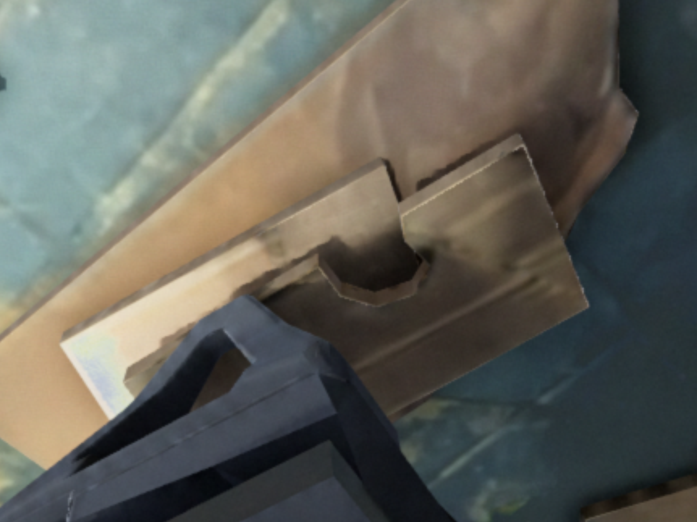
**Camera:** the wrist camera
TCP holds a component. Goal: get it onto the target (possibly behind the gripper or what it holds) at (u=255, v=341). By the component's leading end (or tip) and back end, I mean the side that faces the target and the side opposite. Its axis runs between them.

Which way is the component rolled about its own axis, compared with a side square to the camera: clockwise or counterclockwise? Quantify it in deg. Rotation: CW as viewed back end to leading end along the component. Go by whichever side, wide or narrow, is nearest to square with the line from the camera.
Counterclockwise, 17°
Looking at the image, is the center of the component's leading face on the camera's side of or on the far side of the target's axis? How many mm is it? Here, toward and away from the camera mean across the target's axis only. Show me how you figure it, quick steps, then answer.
Leading end at (350, 332), target at (255, 341)
Gap along the axis ≈ 17.2 mm
Pushed straight on, it lands at (342, 299)
Its miss has a component of 31.4 px towards the camera
Scale that way ≈ 3.27 px/mm
Offset = 31.4 / 3.27 = 9.6 mm
So: Camera's side, 9.6 mm
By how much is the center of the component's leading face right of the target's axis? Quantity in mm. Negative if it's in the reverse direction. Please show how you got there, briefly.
Leading end at (350, 332), target at (255, 341)
Gap along the axis ≈ 17.2 mm
Pushed straight on, it lands at (342, 299)
Its miss has a component of 91.6 px right
Scale that way ≈ 3.78 px/mm
Offset = 91.6 / 3.78 = 24.2 mm
So: 24.2
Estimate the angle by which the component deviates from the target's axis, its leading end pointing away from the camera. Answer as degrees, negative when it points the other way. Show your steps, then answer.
Leading end at (350, 332)
10 mm back along its center line: (355, 354)
If it were straight, that would be at (354, 354)
The difference has a component of 0.2 px away from the camera
At about 3.59 px/mm, that's 0.2 / 3.59 = 0.1 mm
Its back end leans asin(0.1 / 10) = 1° that way, so its leading end points towards the camera
So: -1
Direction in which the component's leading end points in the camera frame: [-0.09, -0.55, 0.83]
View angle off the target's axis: 31°
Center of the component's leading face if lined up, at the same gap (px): (256, 377)
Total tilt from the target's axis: 1°
